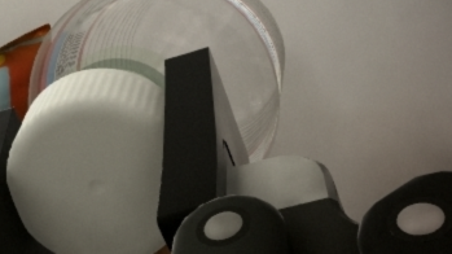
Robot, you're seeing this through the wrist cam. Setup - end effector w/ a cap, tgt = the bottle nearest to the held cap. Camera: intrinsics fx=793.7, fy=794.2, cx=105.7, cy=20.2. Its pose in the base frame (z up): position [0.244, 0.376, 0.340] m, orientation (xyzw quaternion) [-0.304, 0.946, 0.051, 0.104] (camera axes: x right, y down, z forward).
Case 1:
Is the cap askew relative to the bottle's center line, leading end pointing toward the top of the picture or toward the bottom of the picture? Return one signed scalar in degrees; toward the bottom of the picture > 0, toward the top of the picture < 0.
-15
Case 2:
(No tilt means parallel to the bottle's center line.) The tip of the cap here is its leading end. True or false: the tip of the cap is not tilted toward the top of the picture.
False
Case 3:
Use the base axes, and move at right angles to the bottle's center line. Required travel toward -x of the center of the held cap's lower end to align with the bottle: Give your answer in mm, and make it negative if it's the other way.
-3.6
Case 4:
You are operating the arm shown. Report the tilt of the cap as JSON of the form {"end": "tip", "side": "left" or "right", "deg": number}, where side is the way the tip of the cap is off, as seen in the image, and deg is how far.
{"end": "tip", "side": "left", "deg": 5}
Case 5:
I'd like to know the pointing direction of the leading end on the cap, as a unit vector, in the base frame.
[0.22, -0.16, -0.96]
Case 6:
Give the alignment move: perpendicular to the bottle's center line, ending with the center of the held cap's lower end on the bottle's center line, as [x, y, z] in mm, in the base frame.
[3.6, 6.2, 0.0]
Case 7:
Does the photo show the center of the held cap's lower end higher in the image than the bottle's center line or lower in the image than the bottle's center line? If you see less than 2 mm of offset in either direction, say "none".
Higher
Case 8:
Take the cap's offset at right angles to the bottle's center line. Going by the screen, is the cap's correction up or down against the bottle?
The correction is down on the screen.
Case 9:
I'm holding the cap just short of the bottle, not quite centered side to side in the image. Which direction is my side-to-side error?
Rightward.
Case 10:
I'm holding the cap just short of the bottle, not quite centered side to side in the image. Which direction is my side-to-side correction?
Leftward.
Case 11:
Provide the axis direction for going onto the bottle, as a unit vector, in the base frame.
[0.00, 0.00, -1.00]
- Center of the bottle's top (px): [118, 127]
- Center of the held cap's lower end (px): [106, 151]
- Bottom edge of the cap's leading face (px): [109, 230]
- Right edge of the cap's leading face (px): [196, 152]
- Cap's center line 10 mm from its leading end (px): [97, 183]
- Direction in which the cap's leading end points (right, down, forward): [0.13, -0.29, 0.95]
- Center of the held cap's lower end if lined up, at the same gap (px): [66, 168]
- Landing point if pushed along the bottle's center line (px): [149, 114]
